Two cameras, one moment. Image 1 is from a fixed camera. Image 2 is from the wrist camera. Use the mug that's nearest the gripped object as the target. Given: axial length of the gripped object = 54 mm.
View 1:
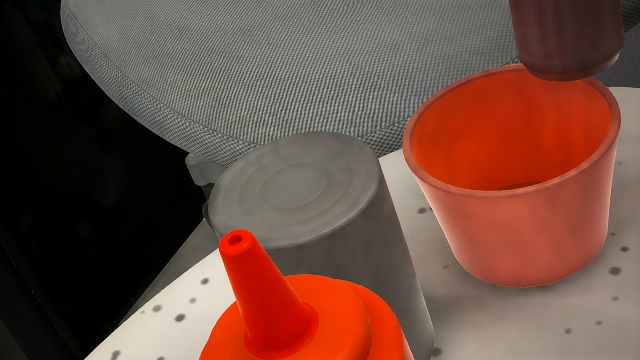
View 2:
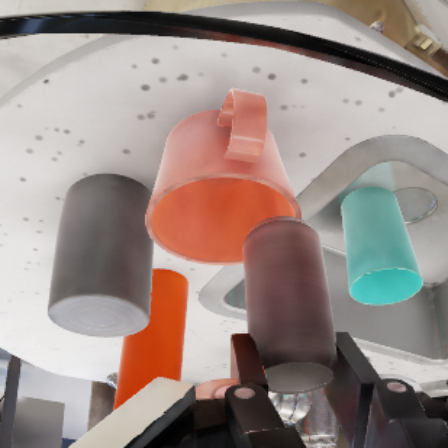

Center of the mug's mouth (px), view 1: [507, 124]
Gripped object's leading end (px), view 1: [572, 59]
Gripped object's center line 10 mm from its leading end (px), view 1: [567, 25]
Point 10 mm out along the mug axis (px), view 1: [502, 94]
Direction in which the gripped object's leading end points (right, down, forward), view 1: [0.26, 0.81, 0.52]
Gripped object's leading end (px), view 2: [280, 238]
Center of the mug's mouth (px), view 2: [223, 225]
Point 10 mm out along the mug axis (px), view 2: [224, 247]
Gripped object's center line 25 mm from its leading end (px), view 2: [287, 297]
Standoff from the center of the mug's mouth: 11.1 mm
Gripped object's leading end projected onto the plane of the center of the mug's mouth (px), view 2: [278, 213]
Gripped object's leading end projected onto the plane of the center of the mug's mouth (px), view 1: [576, 93]
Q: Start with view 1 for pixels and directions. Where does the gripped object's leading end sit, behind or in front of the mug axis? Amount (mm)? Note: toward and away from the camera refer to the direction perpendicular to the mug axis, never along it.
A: Behind, 8.9 mm
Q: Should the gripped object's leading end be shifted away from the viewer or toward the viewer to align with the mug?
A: Toward
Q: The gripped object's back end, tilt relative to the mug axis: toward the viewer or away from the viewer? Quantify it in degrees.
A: Away, 5.4°
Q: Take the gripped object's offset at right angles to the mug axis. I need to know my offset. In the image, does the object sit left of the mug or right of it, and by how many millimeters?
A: Right of it, 19.2 mm
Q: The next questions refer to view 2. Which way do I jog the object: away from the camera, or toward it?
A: away
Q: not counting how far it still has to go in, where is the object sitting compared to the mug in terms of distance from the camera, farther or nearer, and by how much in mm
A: nearer, 5.9 mm
